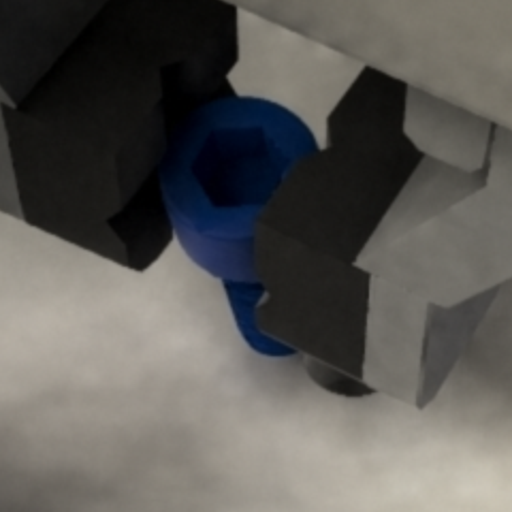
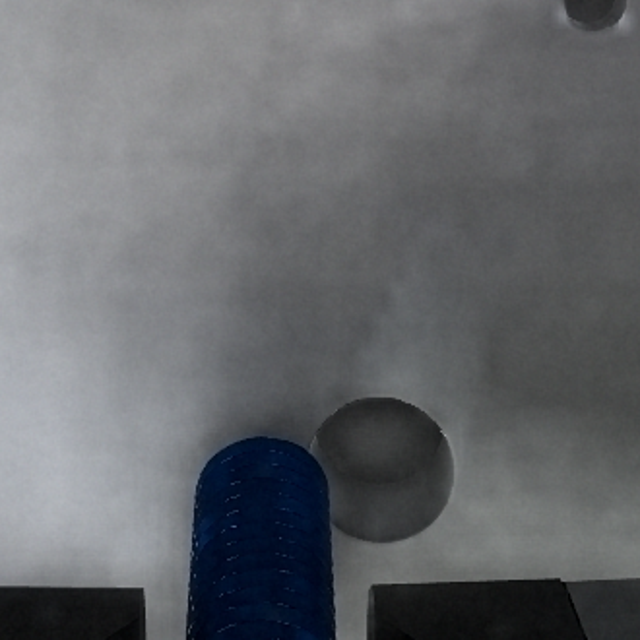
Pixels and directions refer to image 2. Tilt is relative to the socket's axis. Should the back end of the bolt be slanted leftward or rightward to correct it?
It should be slanted leftward.
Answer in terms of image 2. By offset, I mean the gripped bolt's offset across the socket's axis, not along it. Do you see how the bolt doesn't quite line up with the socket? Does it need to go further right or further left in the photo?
It needs to go further right.
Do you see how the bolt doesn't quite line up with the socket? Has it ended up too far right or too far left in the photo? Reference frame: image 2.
It's ended up too far left.
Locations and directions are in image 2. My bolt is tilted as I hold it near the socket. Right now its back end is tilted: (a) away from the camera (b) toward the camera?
a
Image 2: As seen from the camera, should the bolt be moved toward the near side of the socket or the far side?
near
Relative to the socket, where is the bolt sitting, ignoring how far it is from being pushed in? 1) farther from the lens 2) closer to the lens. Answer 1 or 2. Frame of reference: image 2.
1
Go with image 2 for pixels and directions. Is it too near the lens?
No
